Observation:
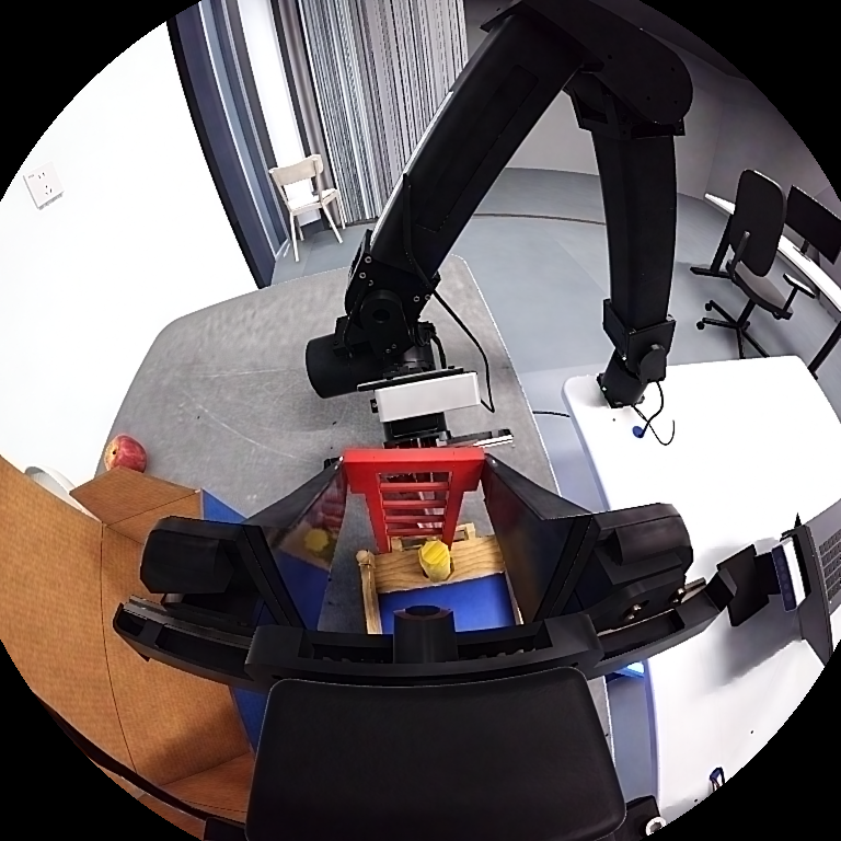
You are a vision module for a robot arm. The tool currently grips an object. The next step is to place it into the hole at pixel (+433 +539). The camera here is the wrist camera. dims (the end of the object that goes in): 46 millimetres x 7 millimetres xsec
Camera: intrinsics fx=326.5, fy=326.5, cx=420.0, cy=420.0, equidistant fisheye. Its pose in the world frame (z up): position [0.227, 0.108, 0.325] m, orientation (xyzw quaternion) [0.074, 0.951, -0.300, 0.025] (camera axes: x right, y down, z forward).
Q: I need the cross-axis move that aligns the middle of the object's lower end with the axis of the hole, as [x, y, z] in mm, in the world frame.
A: [-12.7, -10.7, 0.0]
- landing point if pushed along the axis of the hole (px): x=417, y=556

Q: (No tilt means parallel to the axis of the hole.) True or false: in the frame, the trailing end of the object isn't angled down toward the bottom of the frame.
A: True

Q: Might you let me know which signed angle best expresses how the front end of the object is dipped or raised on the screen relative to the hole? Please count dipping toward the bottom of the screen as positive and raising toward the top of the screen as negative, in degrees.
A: +10.5°

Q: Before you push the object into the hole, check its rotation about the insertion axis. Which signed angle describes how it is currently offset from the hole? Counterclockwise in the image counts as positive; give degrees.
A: -6.2°

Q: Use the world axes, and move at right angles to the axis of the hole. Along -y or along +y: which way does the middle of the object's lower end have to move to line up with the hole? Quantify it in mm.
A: -y, 10.7 mm
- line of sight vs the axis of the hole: 14.1 degrees

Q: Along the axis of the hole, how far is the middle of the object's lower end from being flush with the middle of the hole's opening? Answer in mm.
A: Can't tell exactly when looking along the axis: probably 7 to 32 mm. A look from the side would help.

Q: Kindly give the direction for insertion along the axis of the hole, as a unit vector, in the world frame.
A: [0.00, 0.00, -1.00]
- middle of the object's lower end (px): x=414, y=550

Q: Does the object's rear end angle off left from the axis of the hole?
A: no

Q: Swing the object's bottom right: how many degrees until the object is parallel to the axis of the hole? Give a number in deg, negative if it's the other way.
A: 5.8

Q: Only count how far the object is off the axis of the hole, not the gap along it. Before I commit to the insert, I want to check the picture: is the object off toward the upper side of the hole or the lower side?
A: It's off toward the lower side in the picture.
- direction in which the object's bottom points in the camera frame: [-0.01, 0.71, 0.71]
